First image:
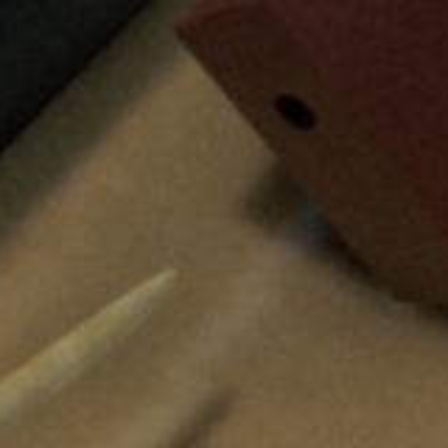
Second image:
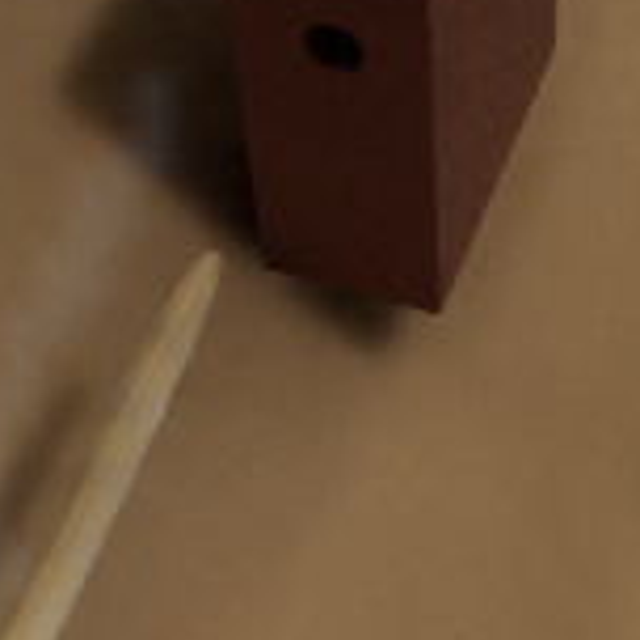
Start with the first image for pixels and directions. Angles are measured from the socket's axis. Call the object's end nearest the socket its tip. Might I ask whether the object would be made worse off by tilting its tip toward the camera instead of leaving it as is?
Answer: No
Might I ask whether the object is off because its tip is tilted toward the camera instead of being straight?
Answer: No
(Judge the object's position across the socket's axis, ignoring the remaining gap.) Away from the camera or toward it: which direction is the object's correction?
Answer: Toward the camera.
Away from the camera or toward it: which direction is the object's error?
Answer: Away from the camera.
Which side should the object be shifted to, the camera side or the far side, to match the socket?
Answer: The camera side, 4.0 mm.
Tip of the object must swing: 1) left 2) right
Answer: 1
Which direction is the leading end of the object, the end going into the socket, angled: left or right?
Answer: right
